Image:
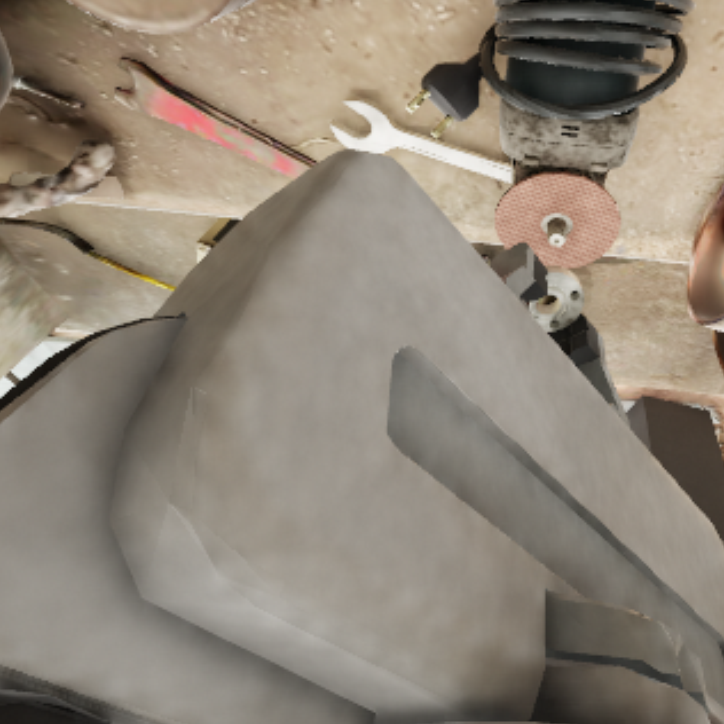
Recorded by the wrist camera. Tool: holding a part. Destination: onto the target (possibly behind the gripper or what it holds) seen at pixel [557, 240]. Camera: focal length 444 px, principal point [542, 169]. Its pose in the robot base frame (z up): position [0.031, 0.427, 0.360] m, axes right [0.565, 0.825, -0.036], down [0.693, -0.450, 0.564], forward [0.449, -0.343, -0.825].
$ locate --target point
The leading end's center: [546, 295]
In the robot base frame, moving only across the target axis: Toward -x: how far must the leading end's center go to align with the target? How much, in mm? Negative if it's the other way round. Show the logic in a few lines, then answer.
Move to the right ≈ 4.1 mm, along [0.57, 0.82, 0.00]
Move away from the viewer ≈ 2.3 mm, along [0.82, -0.57, 0.00]
x: 4.1 × 0.57 + 2.3 × 0.82 = 4.2 mm
Final answer: -4.2
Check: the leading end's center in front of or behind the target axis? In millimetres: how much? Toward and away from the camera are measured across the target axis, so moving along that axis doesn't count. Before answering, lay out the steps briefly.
Leading end at [546, 295], target at [557, 240]
Gap along the axis ≈ 35.5 mm
Pushed straight on, it lands at [548, 236]
Its miss has a component of 3.6 px toward the viewer
Scale that way ≈ 1.53 px/mm
Offset = 3.6 / 1.53 = 2.4 mm
Final answer: In front, 2.4 mm
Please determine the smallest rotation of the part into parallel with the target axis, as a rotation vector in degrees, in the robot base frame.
[14, 6, 0]
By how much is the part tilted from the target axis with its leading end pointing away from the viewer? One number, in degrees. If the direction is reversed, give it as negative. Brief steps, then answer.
If it were straight, the part would be seen about 50° from end-on
It's seen about 38° from end-on
Its back end leans 50 - 38 = 12° toward the viewer, so its leading end points away from the viewer
Final answer: 12
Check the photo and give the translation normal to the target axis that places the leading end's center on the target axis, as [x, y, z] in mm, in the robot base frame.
[4.3, 2.0, 0.0]
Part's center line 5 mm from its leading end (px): [547, 303]
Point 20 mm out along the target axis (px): [556, 271]
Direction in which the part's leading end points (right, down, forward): [-0.12, -0.36, 0.92]
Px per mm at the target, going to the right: 2.1
